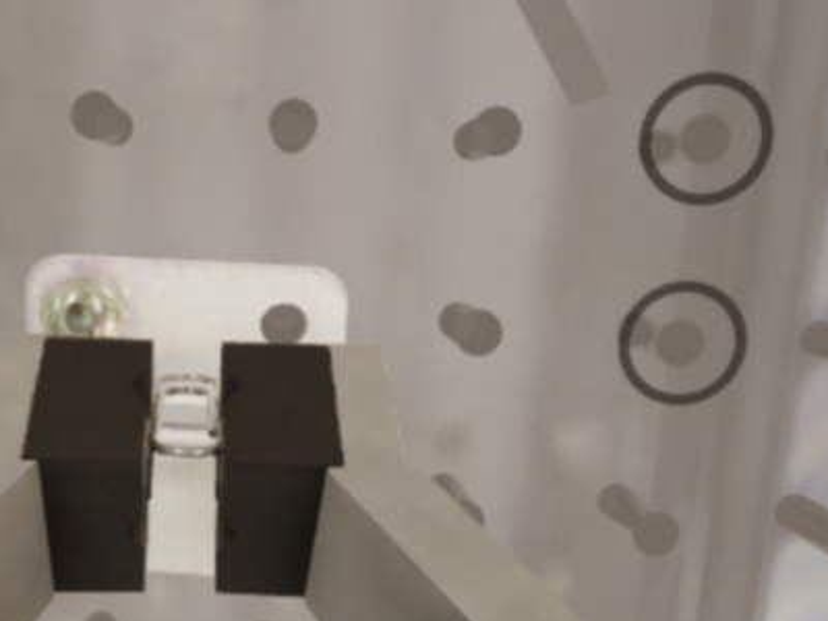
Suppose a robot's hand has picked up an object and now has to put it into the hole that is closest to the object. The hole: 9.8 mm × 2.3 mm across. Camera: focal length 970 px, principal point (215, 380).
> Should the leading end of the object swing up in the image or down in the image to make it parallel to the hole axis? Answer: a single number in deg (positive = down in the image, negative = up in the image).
1
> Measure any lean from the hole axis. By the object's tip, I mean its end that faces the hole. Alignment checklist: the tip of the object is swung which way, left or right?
left
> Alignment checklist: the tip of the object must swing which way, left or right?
right
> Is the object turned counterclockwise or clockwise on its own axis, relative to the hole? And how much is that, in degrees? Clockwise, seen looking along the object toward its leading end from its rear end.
1° counterclockwise
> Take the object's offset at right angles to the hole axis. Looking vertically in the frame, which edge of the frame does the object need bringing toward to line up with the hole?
The bottom edge
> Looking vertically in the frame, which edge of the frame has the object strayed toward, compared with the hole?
The top edge
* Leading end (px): (187, 376)
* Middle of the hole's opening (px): (172, 431)
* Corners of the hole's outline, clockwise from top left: (132, 420), (213, 424), (212, 443), (132, 438)
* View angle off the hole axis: 14°
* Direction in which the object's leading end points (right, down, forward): [-0.02, -0.18, 0.98]
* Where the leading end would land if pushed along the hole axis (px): (189, 372)
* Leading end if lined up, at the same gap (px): (169, 437)
